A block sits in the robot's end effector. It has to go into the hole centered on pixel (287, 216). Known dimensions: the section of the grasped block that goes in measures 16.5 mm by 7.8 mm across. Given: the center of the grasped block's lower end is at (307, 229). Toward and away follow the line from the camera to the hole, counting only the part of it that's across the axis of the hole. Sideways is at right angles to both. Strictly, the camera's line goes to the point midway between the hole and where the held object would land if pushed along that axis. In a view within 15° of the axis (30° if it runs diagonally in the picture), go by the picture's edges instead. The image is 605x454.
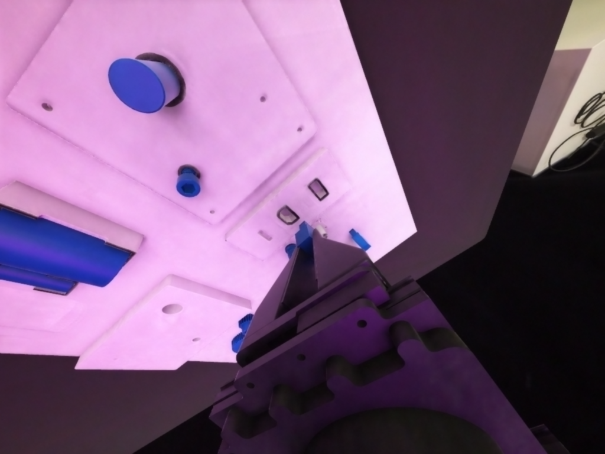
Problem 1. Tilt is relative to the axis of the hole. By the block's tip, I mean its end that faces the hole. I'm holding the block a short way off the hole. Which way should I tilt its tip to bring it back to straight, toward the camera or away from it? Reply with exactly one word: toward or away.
toward
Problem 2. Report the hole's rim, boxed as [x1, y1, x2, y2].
[279, 207, 296, 222]
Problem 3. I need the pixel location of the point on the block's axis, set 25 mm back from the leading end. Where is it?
(313, 248)
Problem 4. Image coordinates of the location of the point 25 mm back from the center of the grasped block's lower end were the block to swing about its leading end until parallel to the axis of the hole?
(320, 251)
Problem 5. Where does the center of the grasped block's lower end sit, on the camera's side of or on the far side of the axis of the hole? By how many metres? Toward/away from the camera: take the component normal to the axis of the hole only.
camera's side, 0.0018 m
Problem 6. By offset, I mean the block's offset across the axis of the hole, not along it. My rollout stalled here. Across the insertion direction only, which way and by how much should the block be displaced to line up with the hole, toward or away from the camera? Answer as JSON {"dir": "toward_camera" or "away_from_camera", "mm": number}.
{"dir": "away_from_camera", "mm": 1.8}
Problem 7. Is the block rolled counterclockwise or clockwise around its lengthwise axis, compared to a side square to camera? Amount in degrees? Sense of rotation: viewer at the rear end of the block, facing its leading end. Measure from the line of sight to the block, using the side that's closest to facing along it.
counterclockwise, 30.0 degrees
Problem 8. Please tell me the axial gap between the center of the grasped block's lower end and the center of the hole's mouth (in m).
0.0300 m
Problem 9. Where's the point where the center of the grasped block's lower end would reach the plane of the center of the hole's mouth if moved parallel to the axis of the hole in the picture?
(296, 209)
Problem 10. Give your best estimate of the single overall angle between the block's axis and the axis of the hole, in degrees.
15.0 degrees
